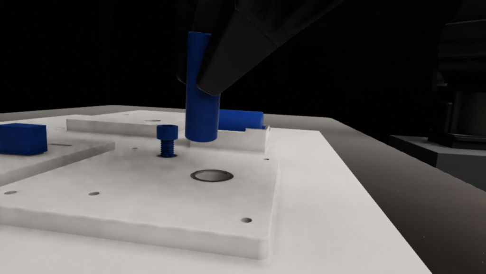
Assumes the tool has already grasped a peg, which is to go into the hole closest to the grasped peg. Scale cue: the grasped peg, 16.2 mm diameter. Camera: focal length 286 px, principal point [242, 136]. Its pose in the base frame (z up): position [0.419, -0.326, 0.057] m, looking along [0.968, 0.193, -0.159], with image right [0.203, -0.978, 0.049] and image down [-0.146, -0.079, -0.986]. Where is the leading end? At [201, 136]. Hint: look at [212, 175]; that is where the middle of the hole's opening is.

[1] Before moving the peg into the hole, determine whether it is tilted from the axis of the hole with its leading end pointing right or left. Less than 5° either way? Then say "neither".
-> neither
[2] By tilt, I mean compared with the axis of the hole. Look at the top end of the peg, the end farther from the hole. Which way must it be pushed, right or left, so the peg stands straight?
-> Left
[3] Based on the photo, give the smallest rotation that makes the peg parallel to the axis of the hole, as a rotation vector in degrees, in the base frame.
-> [-5, 10, 0]
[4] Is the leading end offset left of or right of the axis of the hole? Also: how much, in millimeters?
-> 6.1 mm left
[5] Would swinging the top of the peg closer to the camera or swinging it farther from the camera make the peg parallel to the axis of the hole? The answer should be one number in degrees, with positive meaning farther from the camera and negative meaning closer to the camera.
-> 11
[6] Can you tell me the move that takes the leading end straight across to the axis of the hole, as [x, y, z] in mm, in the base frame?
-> [-2.0, -7.1, 0.0]
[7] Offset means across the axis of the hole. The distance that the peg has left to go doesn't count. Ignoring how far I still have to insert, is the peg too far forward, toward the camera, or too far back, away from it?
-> It's too far back.
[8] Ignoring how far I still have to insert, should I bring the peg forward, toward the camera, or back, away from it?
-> I should bring it forward.
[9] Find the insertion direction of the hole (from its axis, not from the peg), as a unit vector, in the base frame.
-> [0.00, 0.00, -1.00]
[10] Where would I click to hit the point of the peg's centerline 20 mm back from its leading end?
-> [203, 97]
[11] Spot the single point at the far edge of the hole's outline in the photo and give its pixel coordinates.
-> [212, 170]
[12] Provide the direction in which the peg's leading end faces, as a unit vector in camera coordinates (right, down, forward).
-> [-0.10, 0.94, 0.34]
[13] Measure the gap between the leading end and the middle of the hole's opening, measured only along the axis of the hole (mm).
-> 18.6
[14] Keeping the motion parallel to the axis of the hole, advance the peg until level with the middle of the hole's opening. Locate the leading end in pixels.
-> [200, 172]
